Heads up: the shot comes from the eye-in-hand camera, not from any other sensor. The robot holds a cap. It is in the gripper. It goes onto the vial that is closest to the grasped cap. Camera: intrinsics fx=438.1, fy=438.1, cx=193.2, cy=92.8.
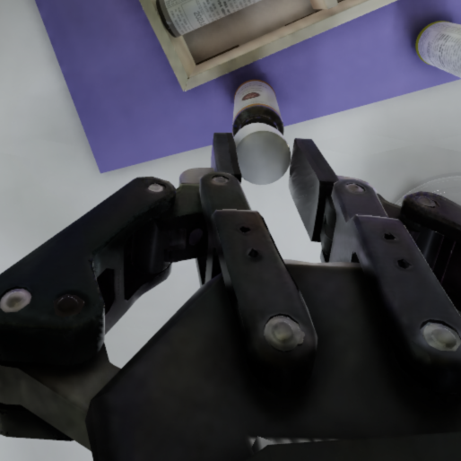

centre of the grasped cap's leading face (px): (257, 147)
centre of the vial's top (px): (258, 137)
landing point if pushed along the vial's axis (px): (255, 129)
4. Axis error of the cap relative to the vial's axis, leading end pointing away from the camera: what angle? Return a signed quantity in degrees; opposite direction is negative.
4.1
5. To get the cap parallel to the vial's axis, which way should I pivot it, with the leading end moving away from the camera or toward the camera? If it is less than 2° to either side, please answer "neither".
toward
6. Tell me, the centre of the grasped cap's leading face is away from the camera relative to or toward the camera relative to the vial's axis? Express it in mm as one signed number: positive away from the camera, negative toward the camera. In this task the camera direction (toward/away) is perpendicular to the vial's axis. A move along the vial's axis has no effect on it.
-3.8
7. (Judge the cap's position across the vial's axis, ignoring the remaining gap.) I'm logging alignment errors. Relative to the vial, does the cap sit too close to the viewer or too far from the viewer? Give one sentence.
It sits too close to the viewer.
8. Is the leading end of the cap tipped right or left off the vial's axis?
left
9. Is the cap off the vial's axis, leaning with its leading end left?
yes
